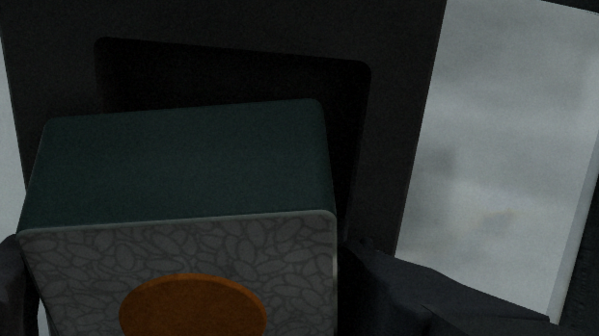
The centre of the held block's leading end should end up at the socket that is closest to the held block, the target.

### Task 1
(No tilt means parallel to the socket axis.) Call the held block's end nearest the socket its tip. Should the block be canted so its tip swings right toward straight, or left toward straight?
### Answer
Right
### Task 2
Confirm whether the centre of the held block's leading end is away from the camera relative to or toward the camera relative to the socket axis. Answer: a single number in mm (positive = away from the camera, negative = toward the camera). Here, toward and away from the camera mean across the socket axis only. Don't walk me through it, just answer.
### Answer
3
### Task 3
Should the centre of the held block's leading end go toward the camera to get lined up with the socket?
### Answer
yes
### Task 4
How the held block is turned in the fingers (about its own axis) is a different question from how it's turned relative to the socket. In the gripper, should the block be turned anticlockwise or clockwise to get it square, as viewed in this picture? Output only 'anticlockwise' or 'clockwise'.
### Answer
clockwise
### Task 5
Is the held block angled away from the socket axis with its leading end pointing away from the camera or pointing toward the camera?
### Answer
toward
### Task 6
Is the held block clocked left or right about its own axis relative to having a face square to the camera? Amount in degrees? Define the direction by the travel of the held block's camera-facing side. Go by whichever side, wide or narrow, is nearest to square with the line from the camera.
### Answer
9.0 deg left
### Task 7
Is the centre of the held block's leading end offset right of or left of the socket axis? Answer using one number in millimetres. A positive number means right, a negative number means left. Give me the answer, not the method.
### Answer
-3
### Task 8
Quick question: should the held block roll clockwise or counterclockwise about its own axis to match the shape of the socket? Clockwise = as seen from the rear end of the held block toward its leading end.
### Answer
clockwise
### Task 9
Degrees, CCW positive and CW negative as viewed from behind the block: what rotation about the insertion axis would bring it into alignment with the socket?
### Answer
-6.6°
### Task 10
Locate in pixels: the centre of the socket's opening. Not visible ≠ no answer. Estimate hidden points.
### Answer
(226, 164)
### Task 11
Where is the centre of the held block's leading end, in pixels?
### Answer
(198, 199)
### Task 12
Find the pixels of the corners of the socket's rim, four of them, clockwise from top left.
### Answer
(92, 35), (373, 61), (341, 274), (110, 246)
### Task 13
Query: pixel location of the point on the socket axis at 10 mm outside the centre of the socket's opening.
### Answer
(215, 205)
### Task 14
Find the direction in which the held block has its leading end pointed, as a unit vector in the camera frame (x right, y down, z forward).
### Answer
[0.01, -0.71, 0.71]
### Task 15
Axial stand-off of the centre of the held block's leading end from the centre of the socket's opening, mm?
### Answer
6 mm
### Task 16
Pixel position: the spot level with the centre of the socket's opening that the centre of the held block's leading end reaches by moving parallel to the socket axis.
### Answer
(205, 177)
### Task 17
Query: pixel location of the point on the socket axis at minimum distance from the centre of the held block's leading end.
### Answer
(220, 187)
